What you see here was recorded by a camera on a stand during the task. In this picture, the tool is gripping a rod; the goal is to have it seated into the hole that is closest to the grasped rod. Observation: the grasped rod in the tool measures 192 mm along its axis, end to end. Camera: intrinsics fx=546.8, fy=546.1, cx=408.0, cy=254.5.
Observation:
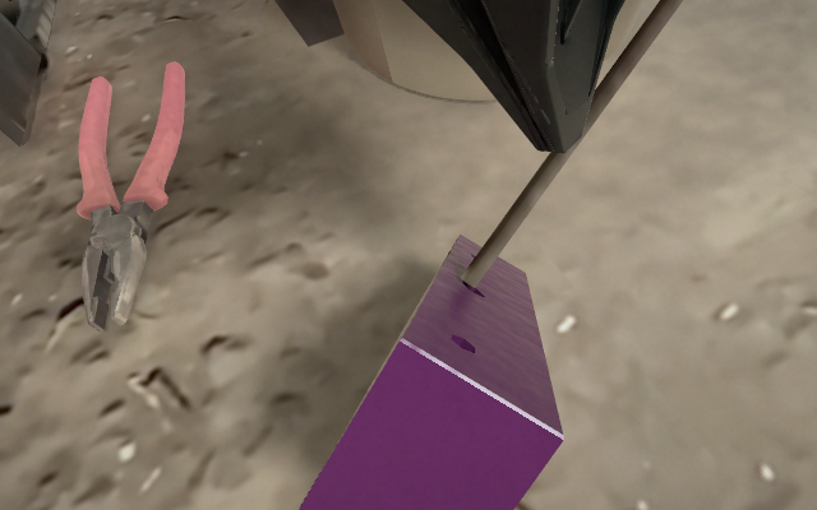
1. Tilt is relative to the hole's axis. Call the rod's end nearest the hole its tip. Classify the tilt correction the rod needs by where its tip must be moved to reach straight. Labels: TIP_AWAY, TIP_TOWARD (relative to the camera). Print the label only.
TIP_AWAY
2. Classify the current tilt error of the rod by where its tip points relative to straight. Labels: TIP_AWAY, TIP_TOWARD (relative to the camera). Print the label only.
TIP_TOWARD
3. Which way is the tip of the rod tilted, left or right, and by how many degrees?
Left, 4 degrees
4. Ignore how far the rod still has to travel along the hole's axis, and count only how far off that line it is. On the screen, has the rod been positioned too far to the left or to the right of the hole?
It has been positioned too far to the left.
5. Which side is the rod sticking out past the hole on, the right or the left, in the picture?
left
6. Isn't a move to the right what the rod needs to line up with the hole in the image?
Yes
